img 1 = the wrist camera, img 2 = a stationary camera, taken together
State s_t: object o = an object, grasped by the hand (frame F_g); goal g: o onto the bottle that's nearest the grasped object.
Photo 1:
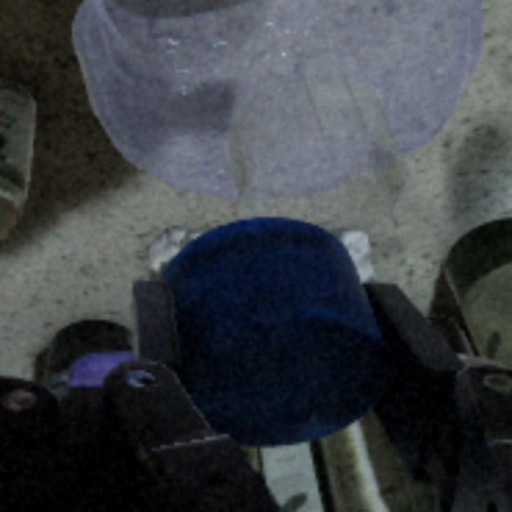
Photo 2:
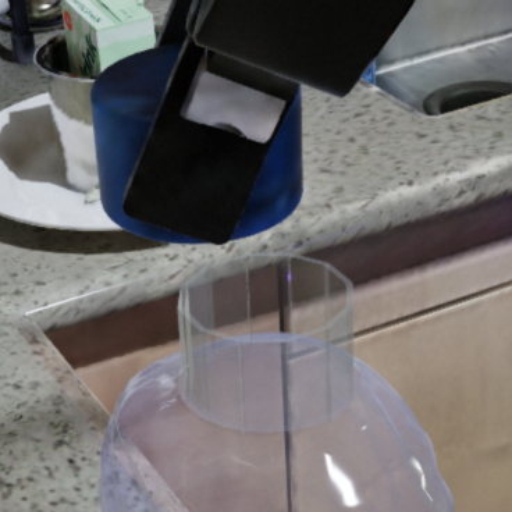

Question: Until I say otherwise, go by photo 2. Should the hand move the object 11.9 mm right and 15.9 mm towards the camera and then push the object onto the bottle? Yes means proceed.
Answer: Yes. It's already straight, so go ahead.
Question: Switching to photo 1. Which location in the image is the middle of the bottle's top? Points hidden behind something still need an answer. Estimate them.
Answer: (324, 195)
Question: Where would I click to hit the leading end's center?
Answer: (254, 284)
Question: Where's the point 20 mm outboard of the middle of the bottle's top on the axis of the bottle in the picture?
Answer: (346, 263)
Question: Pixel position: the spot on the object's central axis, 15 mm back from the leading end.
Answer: (267, 341)
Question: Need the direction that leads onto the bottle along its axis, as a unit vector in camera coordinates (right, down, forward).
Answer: [0.02, -0.67, 0.74]
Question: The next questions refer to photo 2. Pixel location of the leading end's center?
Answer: (201, 197)
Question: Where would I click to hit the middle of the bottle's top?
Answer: (264, 295)
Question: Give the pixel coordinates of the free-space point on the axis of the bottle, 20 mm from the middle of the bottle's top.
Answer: (261, 208)
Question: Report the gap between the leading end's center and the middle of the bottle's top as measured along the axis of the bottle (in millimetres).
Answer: 14.9
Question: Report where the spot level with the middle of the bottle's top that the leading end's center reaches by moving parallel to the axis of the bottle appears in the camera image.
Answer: (205, 260)
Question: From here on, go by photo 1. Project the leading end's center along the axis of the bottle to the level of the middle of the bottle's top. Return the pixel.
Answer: (244, 234)
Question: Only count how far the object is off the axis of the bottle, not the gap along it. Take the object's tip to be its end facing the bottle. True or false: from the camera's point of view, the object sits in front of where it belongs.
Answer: False
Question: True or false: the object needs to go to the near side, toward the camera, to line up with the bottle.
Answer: True
